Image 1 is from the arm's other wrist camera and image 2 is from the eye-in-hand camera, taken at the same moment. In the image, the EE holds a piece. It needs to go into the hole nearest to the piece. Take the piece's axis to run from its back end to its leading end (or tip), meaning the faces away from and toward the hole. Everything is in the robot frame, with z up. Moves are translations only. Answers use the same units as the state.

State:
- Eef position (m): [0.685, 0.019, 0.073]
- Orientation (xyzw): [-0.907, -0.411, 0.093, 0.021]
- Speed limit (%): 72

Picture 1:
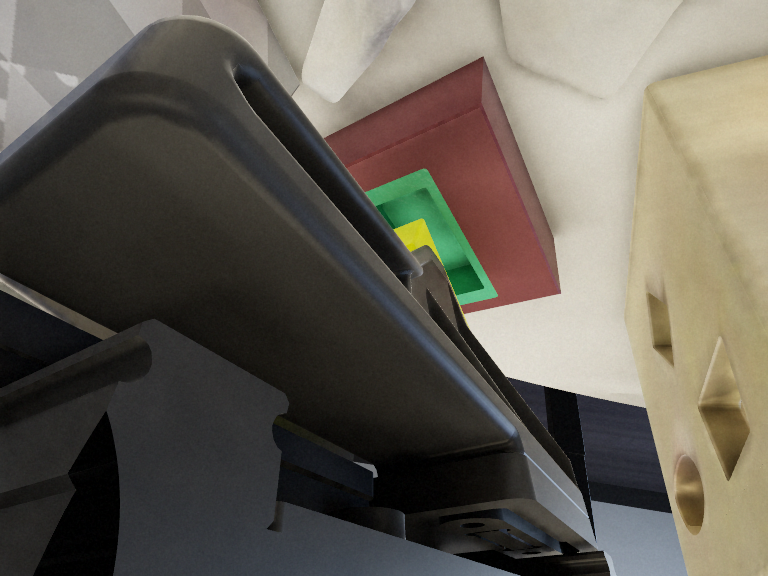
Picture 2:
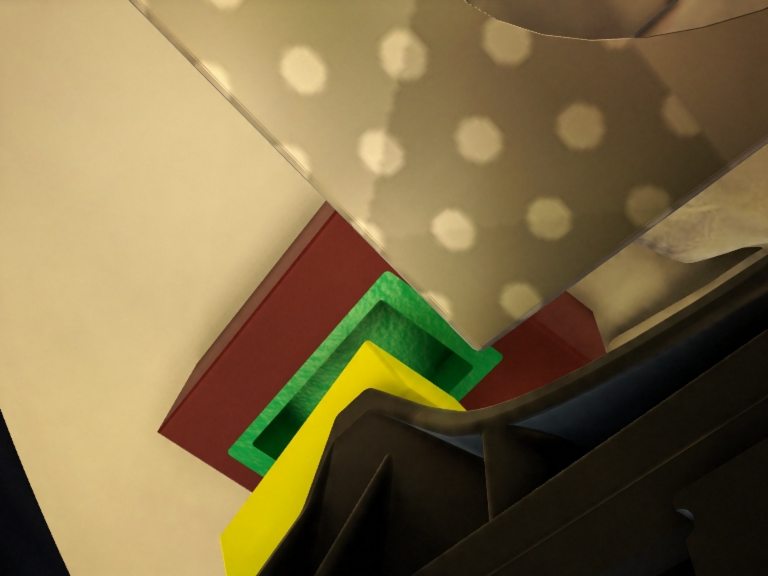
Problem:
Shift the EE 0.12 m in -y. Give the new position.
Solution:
[0.685, -0.101, 0.073]
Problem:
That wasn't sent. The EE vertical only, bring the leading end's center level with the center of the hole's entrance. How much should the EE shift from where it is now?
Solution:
[0.000, 0.000, -0.024]
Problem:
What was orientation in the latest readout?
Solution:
[-0.907, -0.411, 0.093, 0.021]
